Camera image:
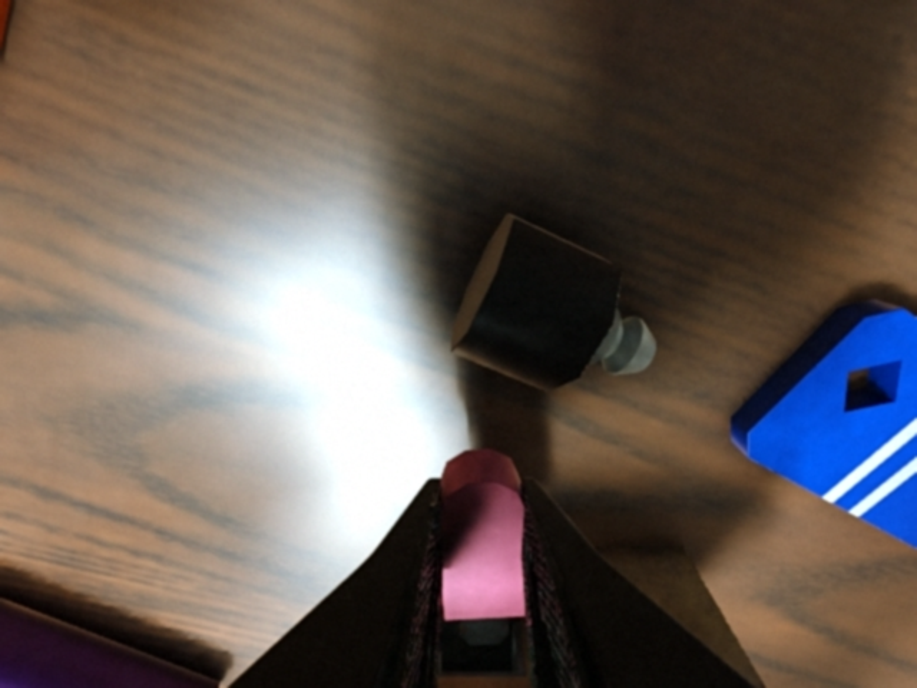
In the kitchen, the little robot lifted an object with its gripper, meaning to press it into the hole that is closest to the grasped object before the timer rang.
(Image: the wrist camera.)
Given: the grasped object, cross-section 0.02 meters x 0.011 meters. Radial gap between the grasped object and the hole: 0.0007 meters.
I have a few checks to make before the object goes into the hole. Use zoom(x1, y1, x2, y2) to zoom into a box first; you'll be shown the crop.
zoom(310, 378, 620, 688)
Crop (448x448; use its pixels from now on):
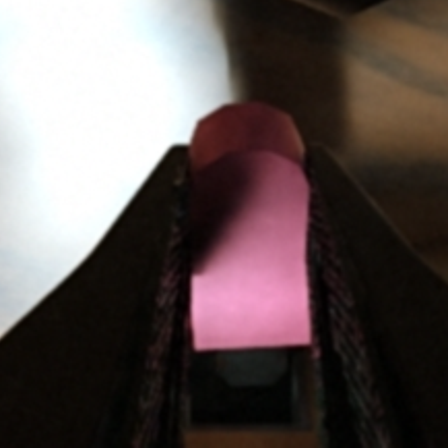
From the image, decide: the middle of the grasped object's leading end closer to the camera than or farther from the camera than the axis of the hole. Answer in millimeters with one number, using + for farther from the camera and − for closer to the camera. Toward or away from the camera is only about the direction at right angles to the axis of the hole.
1.9
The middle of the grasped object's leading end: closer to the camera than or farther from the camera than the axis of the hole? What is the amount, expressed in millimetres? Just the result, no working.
Farther, 1.9 mm
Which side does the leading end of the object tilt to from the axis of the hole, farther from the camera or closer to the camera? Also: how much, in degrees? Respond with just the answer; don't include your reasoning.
0°
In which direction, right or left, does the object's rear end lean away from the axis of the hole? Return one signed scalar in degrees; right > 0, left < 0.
-1
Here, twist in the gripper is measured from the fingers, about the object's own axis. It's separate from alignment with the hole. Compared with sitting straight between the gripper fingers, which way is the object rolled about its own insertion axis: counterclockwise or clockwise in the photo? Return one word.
counterclockwise
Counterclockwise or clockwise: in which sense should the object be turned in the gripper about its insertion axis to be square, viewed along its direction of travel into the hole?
Clockwise
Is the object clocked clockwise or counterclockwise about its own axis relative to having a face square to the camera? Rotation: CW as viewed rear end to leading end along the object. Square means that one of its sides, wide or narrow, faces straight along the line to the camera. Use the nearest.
Counterclockwise
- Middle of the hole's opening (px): [240, 386]
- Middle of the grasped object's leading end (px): [252, 372]
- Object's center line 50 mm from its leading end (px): [246, 171]
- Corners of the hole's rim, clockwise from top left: [185, 352], [293, 352], [301, 424], [181, 424]
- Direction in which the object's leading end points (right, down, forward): [0.04, 0.92, 0.40]
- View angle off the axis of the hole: 30°
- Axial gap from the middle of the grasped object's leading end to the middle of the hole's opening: 1.0 mm
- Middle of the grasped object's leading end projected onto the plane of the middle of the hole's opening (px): [252, 375]
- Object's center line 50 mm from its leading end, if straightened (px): [250, 168]
